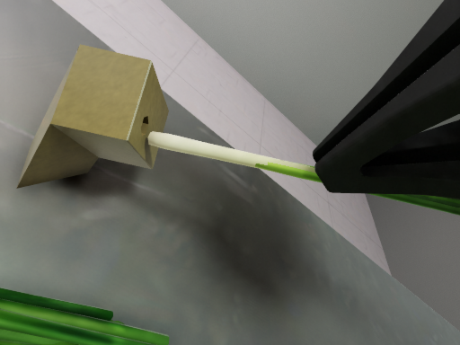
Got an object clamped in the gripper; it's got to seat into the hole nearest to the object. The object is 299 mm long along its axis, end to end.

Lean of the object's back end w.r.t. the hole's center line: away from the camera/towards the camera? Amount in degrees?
1 degree towards

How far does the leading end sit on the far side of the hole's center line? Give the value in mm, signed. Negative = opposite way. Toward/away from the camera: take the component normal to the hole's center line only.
3.6

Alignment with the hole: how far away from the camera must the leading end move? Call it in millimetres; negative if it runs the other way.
-3.6

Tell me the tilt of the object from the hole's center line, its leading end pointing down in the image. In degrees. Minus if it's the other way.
0
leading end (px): [147, 137]
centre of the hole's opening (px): [144, 125]
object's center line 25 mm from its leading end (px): [206, 150]
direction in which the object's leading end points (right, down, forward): [-0.98, -0.21, 0.00]
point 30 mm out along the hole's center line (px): [217, 142]
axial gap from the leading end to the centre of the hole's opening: 1.0 mm
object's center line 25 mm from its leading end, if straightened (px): [206, 150]
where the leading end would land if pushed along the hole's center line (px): [145, 136]
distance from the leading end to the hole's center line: 5.6 mm
